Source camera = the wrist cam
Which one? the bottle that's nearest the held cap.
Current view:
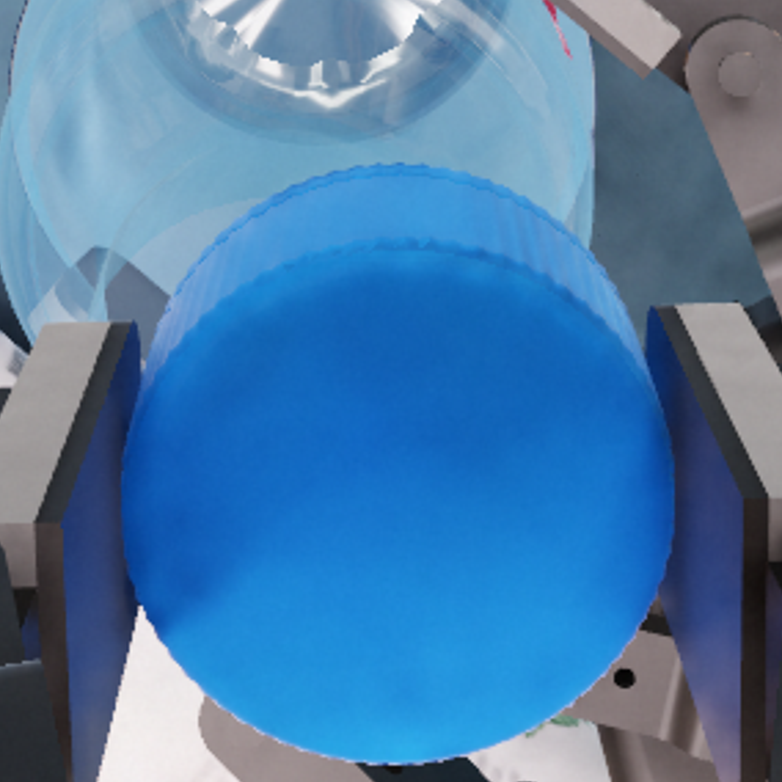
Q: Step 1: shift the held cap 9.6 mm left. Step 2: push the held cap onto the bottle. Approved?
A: Not yet. Swing the held cap's rear end 3° away from the camera, pivoting on its leading end. Then make that move, and slide it straight on.
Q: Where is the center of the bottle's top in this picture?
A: (279, 390)
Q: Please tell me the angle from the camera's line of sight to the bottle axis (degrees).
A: 25°
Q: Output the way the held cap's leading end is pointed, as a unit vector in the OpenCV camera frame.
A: [-0.05, -0.16, 0.99]
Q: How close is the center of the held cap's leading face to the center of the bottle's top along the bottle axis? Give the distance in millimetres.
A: 4.0 mm
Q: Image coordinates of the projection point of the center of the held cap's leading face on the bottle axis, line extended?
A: (277, 412)
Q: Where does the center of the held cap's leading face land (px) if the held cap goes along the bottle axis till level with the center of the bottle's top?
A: (394, 382)
